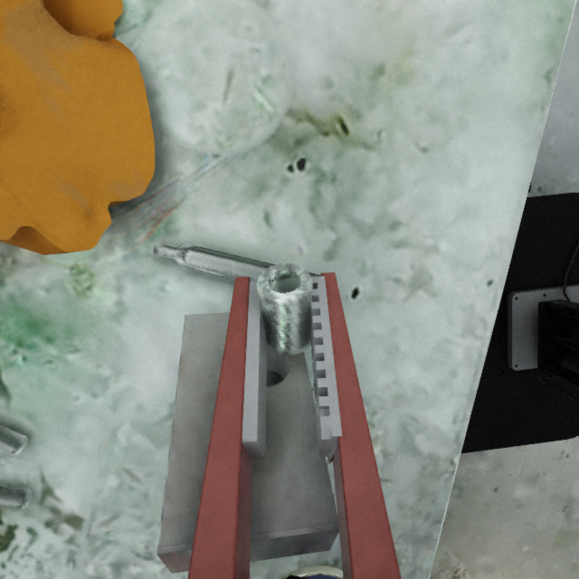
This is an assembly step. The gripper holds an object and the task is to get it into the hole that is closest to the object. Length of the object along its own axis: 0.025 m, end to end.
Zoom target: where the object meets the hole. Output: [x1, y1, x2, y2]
[180, 220, 360, 400]
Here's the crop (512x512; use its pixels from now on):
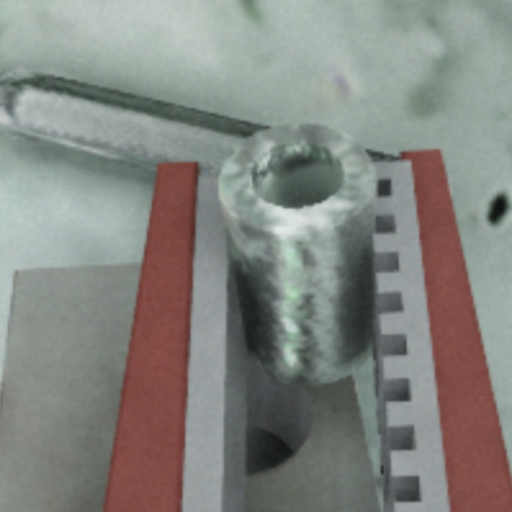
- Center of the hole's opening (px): (230, 412)
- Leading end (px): (310, 336)
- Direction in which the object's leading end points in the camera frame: [0.05, 0.66, 0.75]
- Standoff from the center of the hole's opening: 0.0126 m
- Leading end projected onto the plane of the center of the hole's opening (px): (304, 408)
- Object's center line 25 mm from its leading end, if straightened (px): (325, 151)

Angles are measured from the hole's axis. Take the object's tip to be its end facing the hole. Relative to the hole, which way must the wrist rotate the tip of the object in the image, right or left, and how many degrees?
Left, 5.7 degrees

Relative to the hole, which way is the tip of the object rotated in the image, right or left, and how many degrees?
Right, 5.7 degrees

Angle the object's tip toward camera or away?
toward

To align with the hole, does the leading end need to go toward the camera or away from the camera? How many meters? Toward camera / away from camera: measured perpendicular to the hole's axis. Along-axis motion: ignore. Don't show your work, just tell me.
Toward, 0.0008 m

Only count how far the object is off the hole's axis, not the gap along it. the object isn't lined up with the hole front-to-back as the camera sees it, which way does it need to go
forward, toward the camera
